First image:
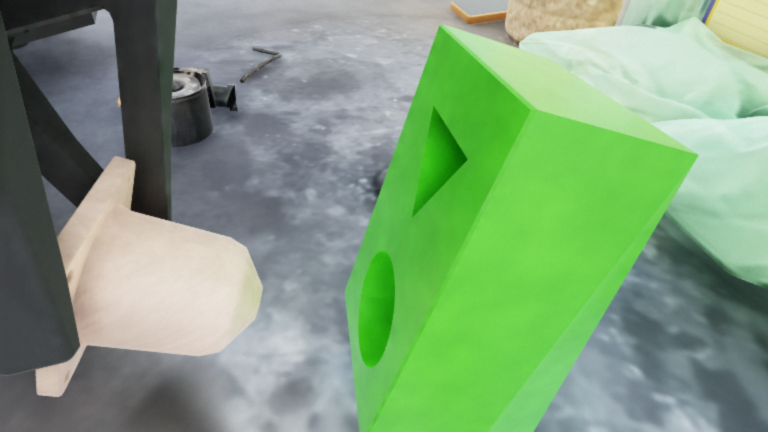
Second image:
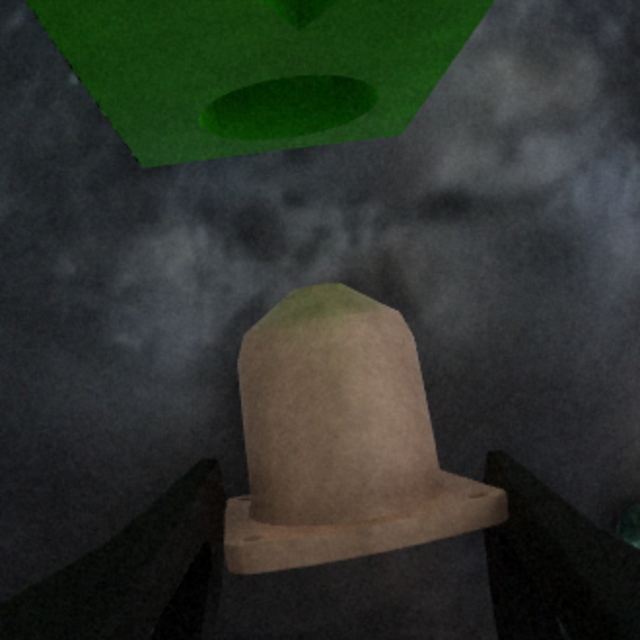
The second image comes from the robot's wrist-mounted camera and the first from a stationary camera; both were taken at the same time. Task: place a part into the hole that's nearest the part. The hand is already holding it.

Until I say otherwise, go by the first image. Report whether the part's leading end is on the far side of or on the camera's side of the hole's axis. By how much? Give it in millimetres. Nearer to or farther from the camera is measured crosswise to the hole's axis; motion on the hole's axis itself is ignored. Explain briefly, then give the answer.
The first image: leading end at [257, 302], hole at [374, 307]
The second image: leading end at [316, 288], hole at [289, 111]
Let g be the gap along the axis, d the offset away from the first image's camera, and s the offset downward in the first image
s ≈ 2.2 mm
In the first image it looks 31.0 mm out along the axis: 0.95 g + 0.3 d = 31.0
In the second image it looks 0.1 mm across the axis (right is positive): -0.76 d + 0.65 s = 0.1
Solving: g = 32.1 mm, d = 1.8 mm
Final answer: Far side, 1.8 mm

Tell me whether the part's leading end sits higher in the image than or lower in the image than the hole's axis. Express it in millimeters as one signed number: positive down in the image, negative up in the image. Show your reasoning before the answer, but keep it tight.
Leading end at [257, 302], hole at [374, 307]
Gap along the axis ≈ 32.0 mm
Pushed straight in, it lands at [372, 315]
Its miss has a component of 7.9 px down in the image
Scale that way ≈ 3.58 px/mm
Offset = 7.9 / 3.58 = 2.2 mm
Final answer: 2.2

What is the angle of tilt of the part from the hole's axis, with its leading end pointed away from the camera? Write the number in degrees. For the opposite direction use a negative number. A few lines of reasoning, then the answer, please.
If it were straight, the part would be seen about 87° from end-on
It's seen about 84° from end-on
Its rear end leans 87 - 84 = 3° towards the camera, so its leading end points away from the camera
Final answer: 3

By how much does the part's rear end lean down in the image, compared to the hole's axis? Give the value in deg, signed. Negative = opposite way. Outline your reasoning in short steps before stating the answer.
Leading end at [257, 302]
30 mm back along its center line: [134, 280]
If it were straight, that would be at [133, 289]
The difference has a component of 9.6 px up in the image
At about 4.2 px/mm, that's 9.6 / 4.2 = 2.3 mm
Its rear end leans asin(2.3 / 30) = 4° that way, so its leading end points down in the image
Final answer: -4
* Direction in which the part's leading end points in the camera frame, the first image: [0.91, 0.25, 0.33]
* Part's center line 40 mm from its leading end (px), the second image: [349, 513]
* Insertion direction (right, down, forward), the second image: [-0.15, -0.97, 0.18]
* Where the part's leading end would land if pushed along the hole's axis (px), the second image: [290, 116]

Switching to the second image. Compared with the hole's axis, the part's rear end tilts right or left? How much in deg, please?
0 deg

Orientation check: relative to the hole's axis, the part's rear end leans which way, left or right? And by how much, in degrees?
0 deg
